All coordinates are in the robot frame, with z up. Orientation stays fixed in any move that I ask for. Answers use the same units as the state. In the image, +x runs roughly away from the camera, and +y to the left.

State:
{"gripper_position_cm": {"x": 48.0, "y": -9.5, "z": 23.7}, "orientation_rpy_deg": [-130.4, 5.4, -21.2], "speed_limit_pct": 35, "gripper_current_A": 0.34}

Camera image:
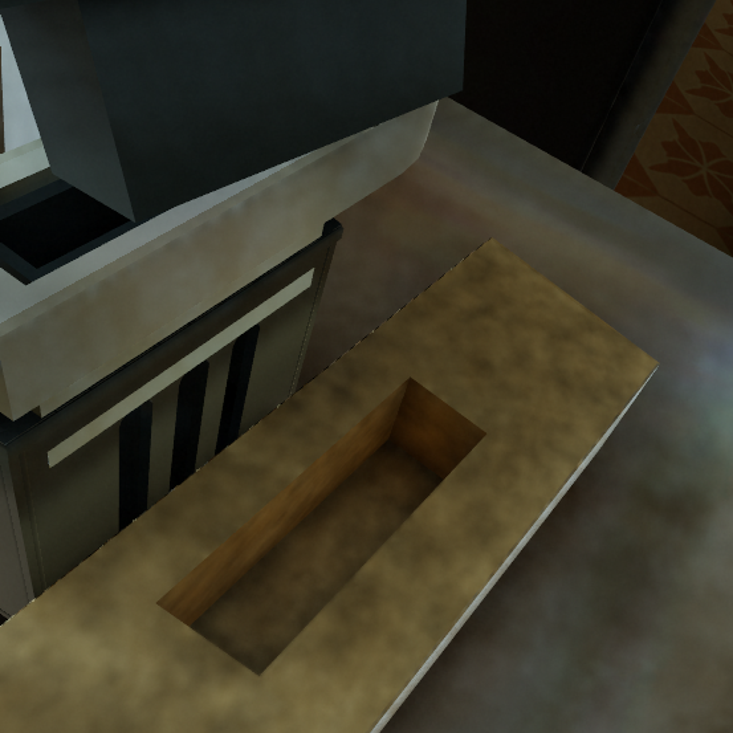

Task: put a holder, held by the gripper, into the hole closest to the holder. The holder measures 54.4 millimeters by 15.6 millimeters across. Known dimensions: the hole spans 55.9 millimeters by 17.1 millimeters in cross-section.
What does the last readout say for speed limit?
35%
